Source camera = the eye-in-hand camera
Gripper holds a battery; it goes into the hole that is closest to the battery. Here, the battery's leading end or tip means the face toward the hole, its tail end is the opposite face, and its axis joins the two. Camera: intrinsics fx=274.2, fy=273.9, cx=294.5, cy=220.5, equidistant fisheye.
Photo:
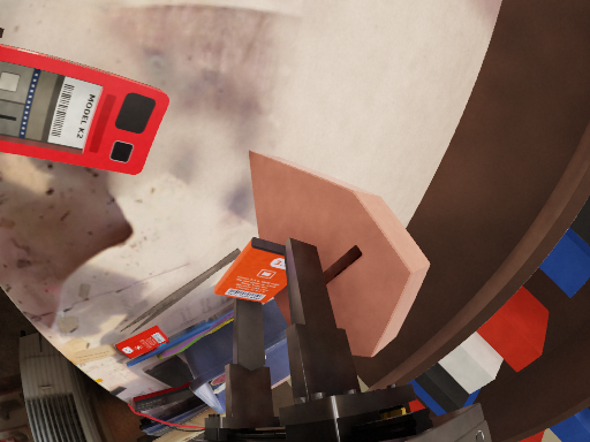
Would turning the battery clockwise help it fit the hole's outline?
No.
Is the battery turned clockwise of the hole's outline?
Yes.
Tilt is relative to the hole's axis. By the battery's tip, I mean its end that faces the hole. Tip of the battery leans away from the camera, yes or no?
No
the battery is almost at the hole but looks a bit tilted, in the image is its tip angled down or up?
its tip is angled down.
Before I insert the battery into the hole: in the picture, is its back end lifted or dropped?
Lifted
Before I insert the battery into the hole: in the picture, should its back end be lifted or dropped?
Dropped
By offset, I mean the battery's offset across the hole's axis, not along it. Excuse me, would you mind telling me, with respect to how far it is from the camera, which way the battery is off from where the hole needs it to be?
Too far from the camera
